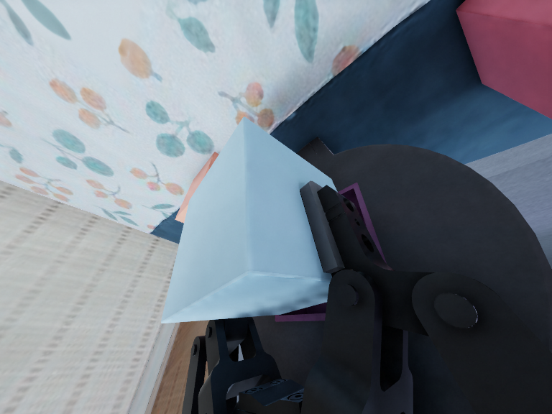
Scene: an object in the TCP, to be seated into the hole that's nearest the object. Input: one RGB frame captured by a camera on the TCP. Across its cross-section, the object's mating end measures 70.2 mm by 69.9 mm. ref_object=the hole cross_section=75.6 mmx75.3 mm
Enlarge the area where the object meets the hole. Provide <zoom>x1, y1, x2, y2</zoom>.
<zoom>100, 90, 410, 400</zoom>
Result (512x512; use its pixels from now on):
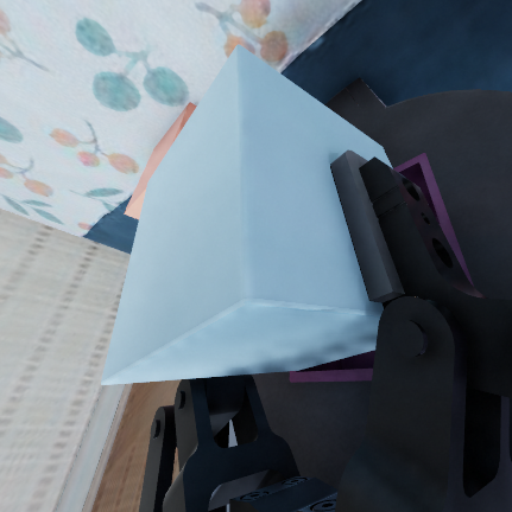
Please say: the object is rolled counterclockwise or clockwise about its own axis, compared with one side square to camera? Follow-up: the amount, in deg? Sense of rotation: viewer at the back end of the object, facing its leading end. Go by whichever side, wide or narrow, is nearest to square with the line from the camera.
counterclockwise, 36°
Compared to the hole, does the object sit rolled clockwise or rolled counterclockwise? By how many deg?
counterclockwise, 7°
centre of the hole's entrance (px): (357, 266)
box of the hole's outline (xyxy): [295, 161, 485, 372]
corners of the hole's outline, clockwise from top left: (299, 222), (420, 161), (485, 362), (295, 372)
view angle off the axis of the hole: 40°
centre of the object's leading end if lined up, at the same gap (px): (340, 258)
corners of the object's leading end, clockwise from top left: (280, 223), (384, 145), (469, 324), (298, 370)
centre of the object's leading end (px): (341, 256)
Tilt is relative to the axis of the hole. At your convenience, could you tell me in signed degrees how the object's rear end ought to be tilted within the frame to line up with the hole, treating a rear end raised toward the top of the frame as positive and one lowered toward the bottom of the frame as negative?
+7°
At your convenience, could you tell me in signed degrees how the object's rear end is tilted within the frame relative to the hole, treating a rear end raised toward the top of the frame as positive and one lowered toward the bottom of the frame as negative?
-7°
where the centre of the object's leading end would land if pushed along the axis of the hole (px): (359, 265)
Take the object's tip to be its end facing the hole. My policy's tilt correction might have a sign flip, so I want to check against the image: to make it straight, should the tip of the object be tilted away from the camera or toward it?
The tip should be tilted toward the camera.
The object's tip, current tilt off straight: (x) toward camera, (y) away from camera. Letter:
y
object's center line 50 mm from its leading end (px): (236, 227)
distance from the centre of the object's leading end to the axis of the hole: 0.8 mm
